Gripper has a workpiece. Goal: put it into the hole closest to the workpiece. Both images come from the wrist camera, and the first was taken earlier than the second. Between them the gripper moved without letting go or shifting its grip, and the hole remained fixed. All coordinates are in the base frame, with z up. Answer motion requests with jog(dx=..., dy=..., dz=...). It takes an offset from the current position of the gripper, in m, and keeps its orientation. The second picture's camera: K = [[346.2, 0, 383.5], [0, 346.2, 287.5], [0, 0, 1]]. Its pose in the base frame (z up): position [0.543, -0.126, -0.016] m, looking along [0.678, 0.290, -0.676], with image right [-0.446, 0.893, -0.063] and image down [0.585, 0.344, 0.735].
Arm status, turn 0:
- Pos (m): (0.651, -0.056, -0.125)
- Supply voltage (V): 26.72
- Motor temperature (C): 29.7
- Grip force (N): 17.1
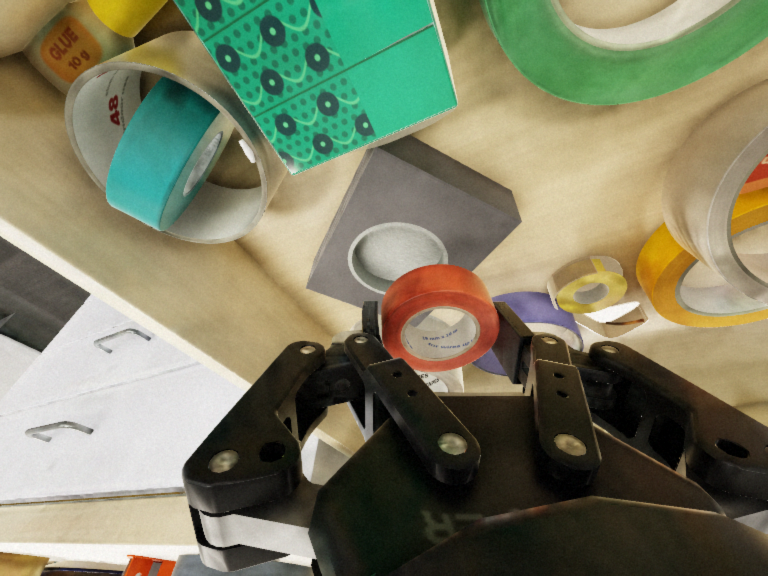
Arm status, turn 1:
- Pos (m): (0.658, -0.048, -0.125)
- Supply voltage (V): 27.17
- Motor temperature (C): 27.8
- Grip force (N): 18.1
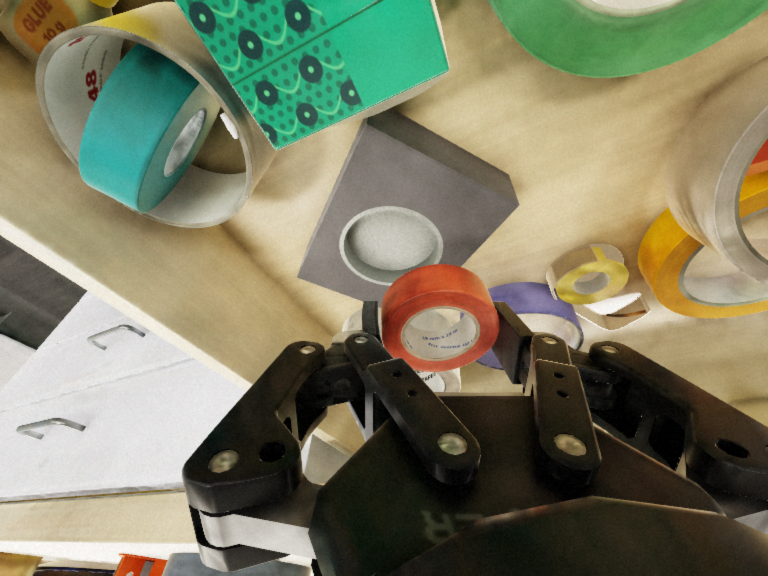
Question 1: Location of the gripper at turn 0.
(0.651, -0.056, -0.125)
